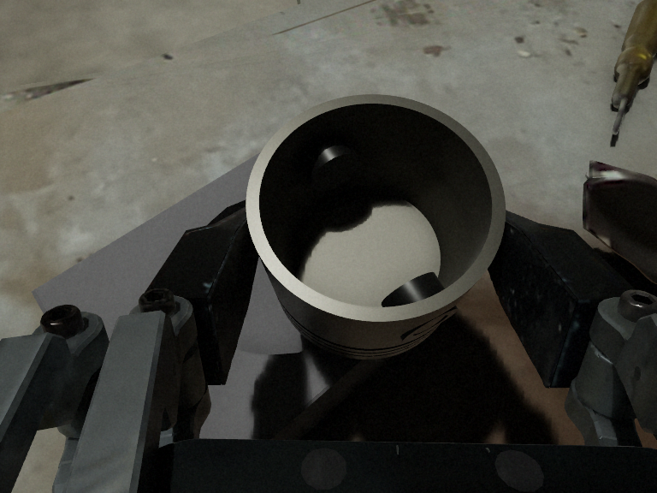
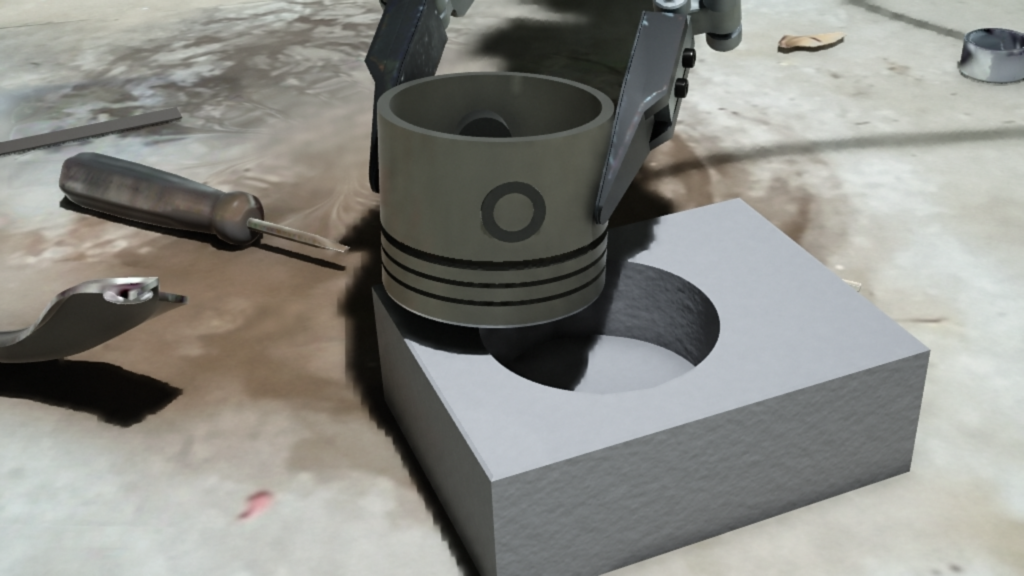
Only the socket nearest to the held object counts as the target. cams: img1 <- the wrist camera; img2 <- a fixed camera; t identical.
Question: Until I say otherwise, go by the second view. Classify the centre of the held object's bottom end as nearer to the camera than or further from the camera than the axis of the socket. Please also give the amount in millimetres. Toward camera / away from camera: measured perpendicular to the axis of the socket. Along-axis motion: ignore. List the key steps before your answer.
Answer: The second view: lower end at (493, 278), socket at (598, 320)
The first view: lower end at (363, 268), socket at (275, 265)
Let g be the gap along the axis, d the offset away from the second view's camera, and s the offset to the right in the second view
s ≈ -28.2 mm
In the second view it looks 11.6 mm out along the axis: 0.83 g + 0.55 d + 0.03 s = 11.6
In the first view it looks -7.8 mm out along the axis: 0.48 g - 0.87 d - 0.04 s = -7.8
Solving: g = 6.0 mm, d = 13.6 mm
=> 13.6 mm further

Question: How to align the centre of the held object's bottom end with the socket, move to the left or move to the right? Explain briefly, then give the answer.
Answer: Lower end at (493, 278), socket at (598, 320)
Gap along the axis ≈ 5.9 mm
Pushed straight in, it lands at (494, 296)
Its miss has a component of 103.2 px to the left
Scale that way ≈ 3.66 px/mm
Offset = 103.2 / 3.66 = 28.2 mm
=> Right

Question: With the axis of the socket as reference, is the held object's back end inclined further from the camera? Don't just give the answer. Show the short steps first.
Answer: If it were straight, the held object would be seen about 59° from end-on
It's seen about 65° from end-on
Its back end leans 65 - 59 = 6° further from the camera, so its lower end points nearer to the camera
=> Yes

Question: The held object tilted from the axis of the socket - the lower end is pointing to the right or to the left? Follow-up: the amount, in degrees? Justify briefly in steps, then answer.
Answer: Lower end at (493, 278)
50 mm back along its center line: (495, 103)
If it were straight, that would be at (484, 111)
The difference has a component of 10.4 px to the right
At about 3.89 px/mm, that's 10.4 / 3.89 = 2.7 mm
Its back end leans asin(2.7 / 50) = 3° that way, so its lower end points to the left
=> 3° left
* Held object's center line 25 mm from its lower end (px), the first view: (368, 238)
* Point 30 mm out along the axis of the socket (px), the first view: (264, 218)
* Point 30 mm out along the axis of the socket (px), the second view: (598, 222)
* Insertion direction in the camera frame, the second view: [0.04, 0.85, 0.53]
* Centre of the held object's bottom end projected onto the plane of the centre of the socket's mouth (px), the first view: (362, 276)
